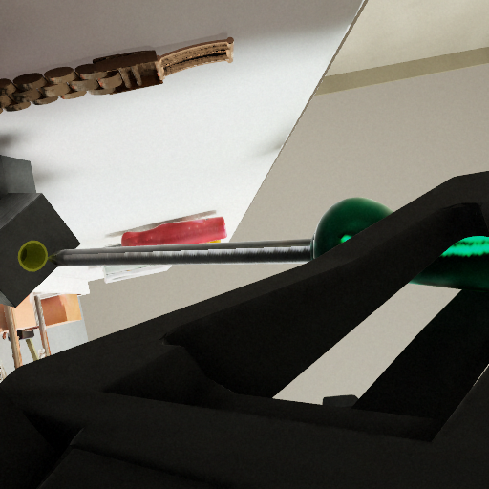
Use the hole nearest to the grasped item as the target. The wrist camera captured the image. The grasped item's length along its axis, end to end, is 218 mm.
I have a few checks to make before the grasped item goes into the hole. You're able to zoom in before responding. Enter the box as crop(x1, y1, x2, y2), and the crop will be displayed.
crop(0, 220, 100, 320)
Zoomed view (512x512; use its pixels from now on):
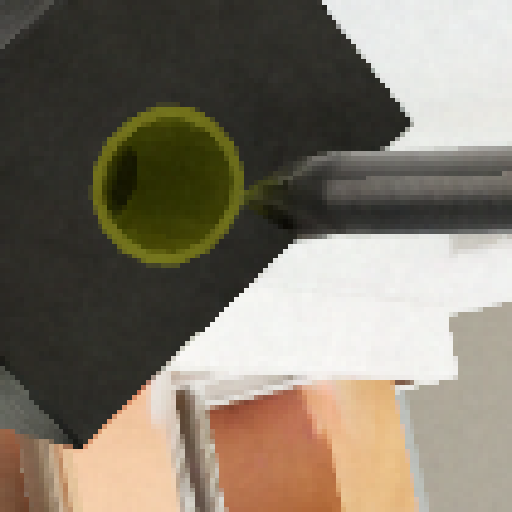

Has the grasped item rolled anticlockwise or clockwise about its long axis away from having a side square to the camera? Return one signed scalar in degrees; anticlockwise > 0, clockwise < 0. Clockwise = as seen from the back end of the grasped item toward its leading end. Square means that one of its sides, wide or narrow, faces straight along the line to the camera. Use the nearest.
+35

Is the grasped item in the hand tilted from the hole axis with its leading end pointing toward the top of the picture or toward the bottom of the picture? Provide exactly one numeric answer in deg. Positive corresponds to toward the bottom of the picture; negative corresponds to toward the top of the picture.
+5

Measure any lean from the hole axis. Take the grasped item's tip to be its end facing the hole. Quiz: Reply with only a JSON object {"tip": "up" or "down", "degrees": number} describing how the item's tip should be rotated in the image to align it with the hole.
{"tip": "up", "degrees": 5}

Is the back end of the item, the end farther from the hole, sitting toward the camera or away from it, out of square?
Toward the camera

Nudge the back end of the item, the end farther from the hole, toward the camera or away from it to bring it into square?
Away from it

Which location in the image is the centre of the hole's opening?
(169, 185)

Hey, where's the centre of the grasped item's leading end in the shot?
(243, 197)

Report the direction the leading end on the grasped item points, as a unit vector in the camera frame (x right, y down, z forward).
[-0.72, 0.03, 0.69]

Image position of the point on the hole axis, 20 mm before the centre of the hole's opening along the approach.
(315, 207)

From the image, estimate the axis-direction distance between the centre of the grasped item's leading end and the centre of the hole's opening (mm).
11

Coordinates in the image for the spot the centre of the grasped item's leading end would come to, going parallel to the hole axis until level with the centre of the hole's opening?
(168, 186)

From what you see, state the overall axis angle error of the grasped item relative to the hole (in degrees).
5
